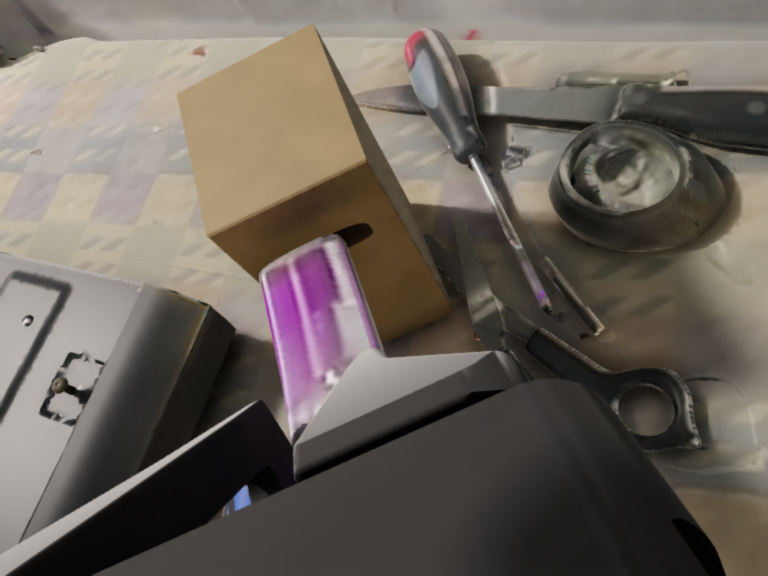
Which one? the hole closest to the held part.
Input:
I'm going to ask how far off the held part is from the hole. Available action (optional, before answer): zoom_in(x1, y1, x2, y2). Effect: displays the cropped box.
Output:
zoom_in(150, 130, 490, 470)
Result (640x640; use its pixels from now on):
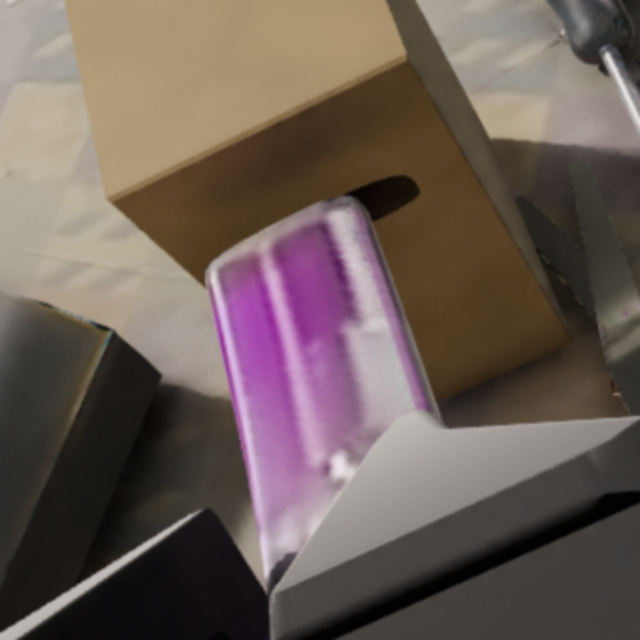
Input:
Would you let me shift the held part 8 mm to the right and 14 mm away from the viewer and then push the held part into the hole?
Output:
No. Tilt the held part's back end 13 degrees away from the viewer, pivoting on its leading end. Then make that move, and slide it straight in.
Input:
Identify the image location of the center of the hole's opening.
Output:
[338, 218]
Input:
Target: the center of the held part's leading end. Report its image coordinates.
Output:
[283, 240]
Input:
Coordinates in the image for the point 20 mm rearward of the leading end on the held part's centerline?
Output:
[311, 349]
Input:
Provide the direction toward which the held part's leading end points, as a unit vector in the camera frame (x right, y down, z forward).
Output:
[-0.25, -0.69, 0.68]
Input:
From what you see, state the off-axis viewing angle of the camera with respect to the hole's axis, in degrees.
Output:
55 degrees
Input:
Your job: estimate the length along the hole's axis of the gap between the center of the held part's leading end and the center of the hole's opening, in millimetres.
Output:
10 mm
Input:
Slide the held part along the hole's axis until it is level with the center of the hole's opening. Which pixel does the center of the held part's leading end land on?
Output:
[266, 179]
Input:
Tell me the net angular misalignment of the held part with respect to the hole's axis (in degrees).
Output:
13 degrees
